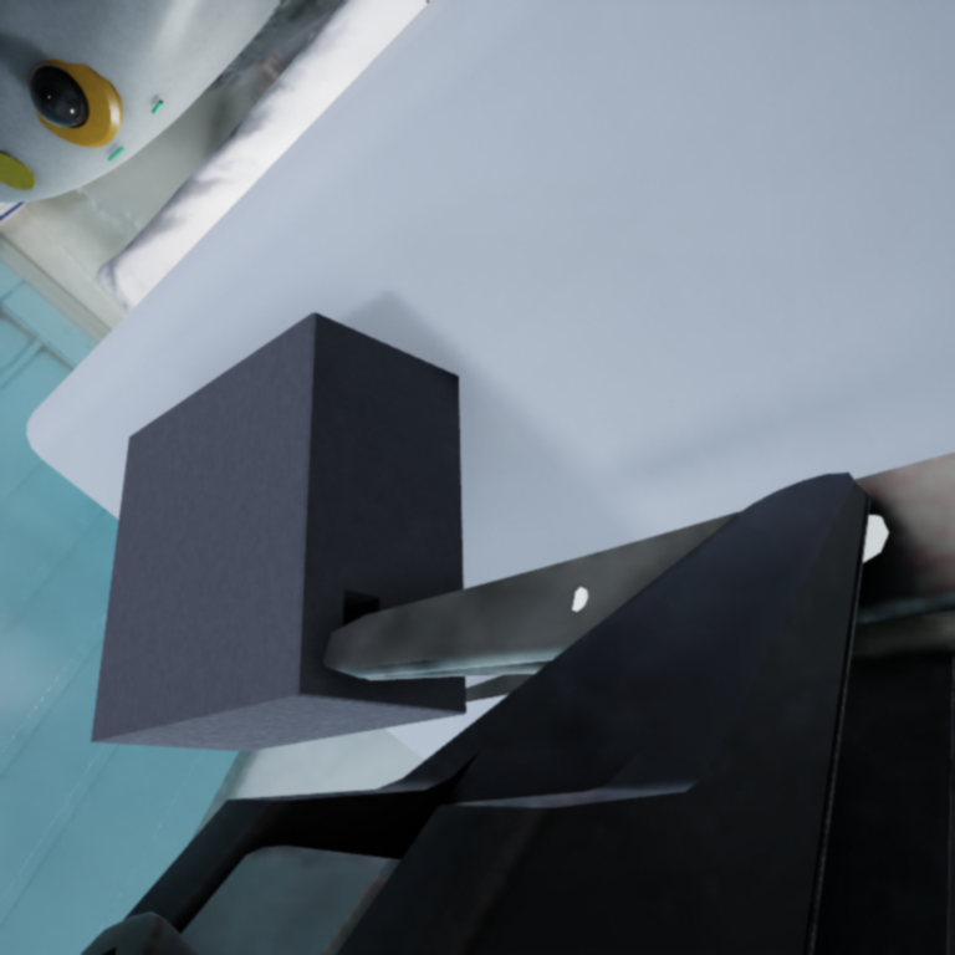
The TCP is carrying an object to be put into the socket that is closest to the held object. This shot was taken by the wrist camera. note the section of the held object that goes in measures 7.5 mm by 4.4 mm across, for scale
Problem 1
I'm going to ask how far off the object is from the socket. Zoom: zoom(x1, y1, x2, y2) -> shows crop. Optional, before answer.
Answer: zoom(240, 510, 570, 840)
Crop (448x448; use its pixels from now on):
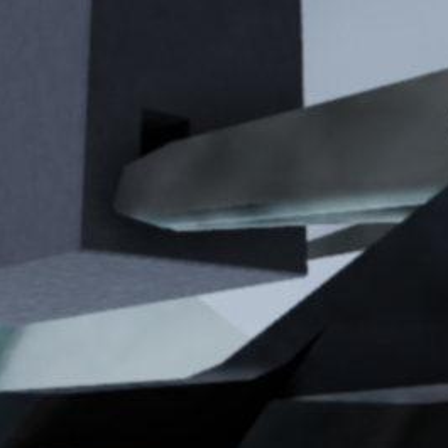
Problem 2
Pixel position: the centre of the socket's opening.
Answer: [165, 160]
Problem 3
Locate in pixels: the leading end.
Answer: [130, 193]
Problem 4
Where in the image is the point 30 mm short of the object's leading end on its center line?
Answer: [369, 158]
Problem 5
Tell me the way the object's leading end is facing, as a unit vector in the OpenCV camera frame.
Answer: [-0.62, 0.22, 0.75]
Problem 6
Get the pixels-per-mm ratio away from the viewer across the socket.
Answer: 9.0
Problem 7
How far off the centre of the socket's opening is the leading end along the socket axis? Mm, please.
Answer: 1.7 mm
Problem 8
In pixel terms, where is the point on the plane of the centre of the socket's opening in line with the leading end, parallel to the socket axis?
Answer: [118, 197]
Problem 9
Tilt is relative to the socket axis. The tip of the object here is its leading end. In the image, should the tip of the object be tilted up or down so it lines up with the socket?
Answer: down
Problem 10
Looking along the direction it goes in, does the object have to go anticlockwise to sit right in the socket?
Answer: Yes
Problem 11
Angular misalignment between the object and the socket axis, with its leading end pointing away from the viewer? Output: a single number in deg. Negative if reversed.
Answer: +8
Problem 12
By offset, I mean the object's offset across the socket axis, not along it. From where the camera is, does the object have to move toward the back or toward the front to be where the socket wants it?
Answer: back
